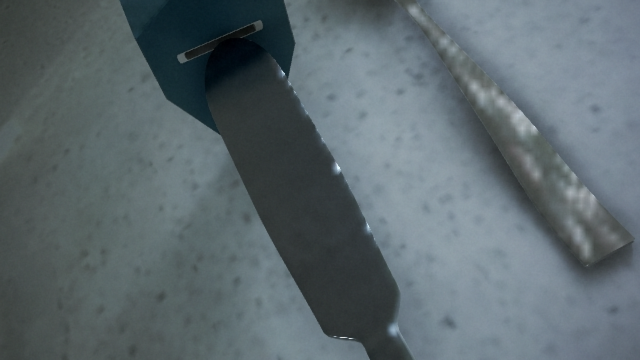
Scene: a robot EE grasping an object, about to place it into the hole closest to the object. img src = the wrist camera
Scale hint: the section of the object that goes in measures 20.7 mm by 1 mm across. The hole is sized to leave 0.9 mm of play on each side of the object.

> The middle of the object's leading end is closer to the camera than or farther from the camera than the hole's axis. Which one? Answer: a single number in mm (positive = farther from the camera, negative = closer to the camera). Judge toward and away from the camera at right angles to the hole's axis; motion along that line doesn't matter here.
-0.2
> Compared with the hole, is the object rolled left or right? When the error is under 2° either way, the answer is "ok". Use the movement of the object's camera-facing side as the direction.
left
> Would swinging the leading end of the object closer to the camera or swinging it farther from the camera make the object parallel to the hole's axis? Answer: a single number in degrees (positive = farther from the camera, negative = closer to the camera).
4.2
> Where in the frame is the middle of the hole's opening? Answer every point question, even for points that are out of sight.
(220, 41)
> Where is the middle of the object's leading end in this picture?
(220, 43)
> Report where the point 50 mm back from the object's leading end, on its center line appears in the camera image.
(285, 168)
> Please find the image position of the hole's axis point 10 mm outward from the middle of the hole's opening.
(231, 61)
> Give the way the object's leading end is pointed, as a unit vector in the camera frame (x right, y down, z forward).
[-0.41, -0.74, 0.54]
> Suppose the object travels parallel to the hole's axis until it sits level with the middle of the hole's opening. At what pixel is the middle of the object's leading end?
(219, 41)
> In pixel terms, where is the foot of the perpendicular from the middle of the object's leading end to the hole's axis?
(221, 43)
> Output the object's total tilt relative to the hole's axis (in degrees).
4.3°
